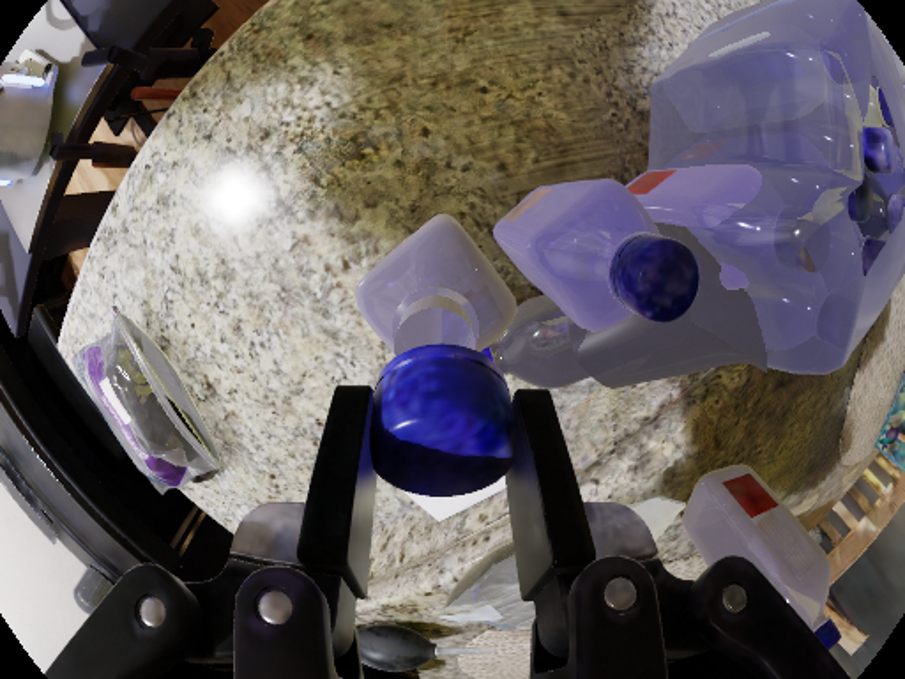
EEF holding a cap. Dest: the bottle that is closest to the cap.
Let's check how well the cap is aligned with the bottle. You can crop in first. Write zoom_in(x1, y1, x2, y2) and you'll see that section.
zoom_in(280, 230, 580, 530)
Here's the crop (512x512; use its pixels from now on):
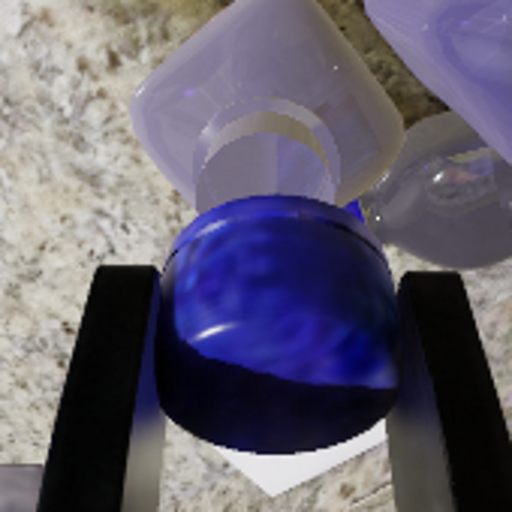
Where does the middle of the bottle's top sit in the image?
(265, 200)
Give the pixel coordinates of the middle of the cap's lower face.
(276, 285)
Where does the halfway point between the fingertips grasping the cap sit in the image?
(275, 320)
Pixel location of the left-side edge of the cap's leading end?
(162, 284)
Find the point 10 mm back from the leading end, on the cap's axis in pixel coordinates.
(276, 342)
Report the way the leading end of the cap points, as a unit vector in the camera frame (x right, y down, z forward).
[-0.03, -0.59, 0.81]
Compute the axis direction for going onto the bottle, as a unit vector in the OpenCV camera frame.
[-0.04, -0.36, 0.93]
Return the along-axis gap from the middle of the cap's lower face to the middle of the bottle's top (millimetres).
34.5
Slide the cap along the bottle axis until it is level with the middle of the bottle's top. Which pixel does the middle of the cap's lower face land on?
(274, 190)
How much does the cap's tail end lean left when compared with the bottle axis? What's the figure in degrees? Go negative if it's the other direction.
0
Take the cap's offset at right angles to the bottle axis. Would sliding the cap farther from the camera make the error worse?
No
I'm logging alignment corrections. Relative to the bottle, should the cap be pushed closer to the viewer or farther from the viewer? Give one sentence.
It should be pushed farther from the viewer.
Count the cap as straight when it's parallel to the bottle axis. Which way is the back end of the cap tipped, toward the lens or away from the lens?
Away from the lens
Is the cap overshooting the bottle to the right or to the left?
right
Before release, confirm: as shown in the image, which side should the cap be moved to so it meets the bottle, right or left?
Left
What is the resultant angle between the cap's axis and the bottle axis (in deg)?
15
